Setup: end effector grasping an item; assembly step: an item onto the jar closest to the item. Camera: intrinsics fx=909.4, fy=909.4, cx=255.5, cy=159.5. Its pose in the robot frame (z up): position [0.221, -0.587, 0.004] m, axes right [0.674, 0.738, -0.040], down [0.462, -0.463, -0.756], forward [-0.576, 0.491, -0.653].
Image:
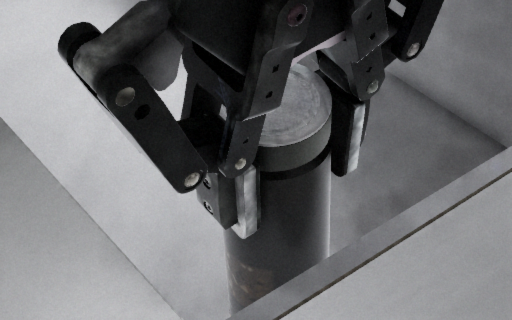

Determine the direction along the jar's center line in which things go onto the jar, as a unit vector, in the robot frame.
[0.00, 0.00, -1.00]
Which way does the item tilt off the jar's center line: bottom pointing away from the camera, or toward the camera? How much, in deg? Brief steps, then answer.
If it were straight, the item would be seen about 51° from end-on
It's seen about 44° from end-on
Its back end leans 51 - 44 = 7° toward the camera, so its bottom points away from the camera
Answer: Away, 7 degrees
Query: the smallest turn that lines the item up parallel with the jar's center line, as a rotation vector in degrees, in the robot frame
[-4, -6, 0]
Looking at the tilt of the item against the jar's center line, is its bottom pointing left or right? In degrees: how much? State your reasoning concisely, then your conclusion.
Bottom at (271, 126)
10 mm back along its center line: (271, 105)
If it were straight, that would be at (270, 103)
The difference has a component of 0.6 px right
At about 3.01 px/mm, that's 0.6 / 3.01 = 0.2 mm
Its back end leans asin(0.2 / 10) = 1° that way, so its bottom points left
Answer: Left, 1 degree
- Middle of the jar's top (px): (272, 141)
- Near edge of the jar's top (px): (274, 180)
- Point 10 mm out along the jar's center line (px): (271, 118)
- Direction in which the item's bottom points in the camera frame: [0.02, 0.67, 0.74]
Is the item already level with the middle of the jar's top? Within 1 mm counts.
No
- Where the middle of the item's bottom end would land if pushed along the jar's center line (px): (271, 141)
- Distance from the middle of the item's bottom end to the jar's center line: 0.4 mm
